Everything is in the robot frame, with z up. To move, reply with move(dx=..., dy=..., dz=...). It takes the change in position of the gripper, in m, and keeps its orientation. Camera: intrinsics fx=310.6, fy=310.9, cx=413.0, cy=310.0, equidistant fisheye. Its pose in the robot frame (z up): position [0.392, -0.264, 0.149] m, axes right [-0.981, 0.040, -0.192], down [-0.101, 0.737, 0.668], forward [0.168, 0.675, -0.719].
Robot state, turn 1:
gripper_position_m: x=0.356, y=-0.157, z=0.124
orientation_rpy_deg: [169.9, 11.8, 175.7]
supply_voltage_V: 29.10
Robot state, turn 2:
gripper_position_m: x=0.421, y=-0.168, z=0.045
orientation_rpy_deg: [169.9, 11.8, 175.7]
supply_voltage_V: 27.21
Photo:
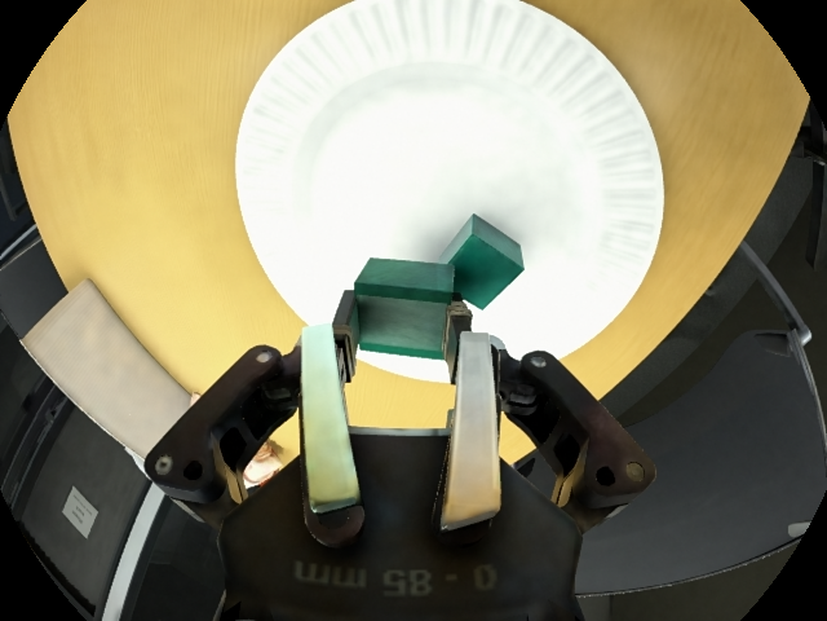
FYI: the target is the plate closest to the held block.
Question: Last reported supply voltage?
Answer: 27.21 V
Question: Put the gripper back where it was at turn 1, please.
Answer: move(dx=-0.065, dy=0.011, dz=0.079)
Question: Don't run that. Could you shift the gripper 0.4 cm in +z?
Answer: move(dx=0.000, dy=0.000, dz=0.004)
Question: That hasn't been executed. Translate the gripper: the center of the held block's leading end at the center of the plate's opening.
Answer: move(dx=-0.007, dy=-0.026, dz=-0.018)
